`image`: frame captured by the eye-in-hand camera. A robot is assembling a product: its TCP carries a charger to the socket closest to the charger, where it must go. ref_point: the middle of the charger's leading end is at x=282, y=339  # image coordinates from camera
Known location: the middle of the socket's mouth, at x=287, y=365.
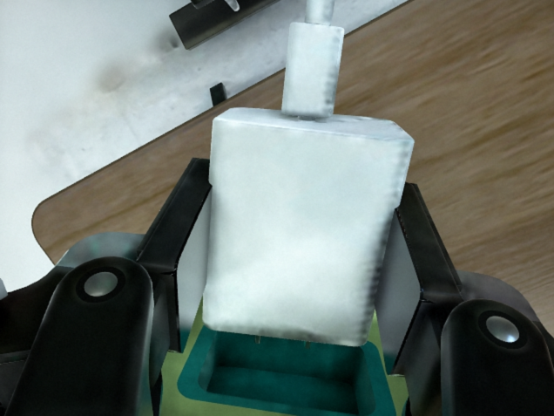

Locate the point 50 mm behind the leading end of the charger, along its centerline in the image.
x=307, y=150

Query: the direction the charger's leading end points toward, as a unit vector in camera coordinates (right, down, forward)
[-0.10, 0.93, 0.35]

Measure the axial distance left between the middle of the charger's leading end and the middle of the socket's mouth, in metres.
0.0064 m

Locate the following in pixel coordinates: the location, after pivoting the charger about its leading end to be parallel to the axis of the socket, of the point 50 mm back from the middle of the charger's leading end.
x=310, y=148

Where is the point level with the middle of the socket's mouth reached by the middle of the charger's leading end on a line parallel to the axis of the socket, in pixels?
x=279, y=359

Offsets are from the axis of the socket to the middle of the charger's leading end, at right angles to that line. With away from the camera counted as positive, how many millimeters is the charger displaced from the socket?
1.5 mm

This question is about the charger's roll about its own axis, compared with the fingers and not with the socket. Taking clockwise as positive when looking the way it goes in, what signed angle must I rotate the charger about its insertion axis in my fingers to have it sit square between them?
1.6°

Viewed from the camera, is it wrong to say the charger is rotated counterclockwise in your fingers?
No

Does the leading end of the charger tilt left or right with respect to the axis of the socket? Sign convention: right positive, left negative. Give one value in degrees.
0.6

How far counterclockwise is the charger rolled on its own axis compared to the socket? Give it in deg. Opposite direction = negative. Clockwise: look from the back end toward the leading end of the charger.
1.4

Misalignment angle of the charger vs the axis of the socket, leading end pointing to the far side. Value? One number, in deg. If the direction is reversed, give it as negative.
2.6

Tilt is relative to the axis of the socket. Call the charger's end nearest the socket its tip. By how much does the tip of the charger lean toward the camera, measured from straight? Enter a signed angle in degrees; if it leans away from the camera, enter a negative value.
-2.6°
